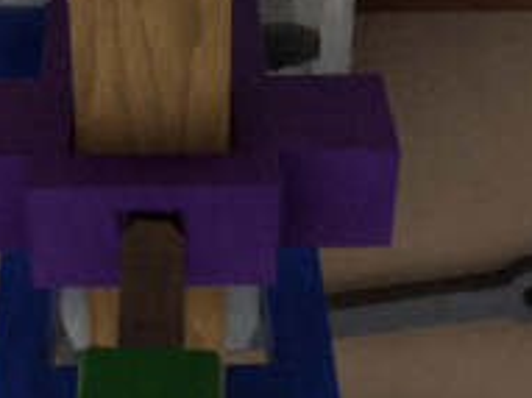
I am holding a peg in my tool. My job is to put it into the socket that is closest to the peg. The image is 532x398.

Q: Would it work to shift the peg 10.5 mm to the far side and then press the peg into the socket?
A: Not yet. Tilt the peg's back end 3° to the near side, pivoting on its leading end. Roll it 3° counterclockwise, as seen from its back end. Then make that move, and guide it straight in.
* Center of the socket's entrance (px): [153, 238]
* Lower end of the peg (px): [152, 235]
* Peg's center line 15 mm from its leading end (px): [150, 312]
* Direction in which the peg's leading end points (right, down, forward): [-0.01, -0.64, 0.77]
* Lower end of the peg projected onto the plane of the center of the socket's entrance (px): [152, 178]
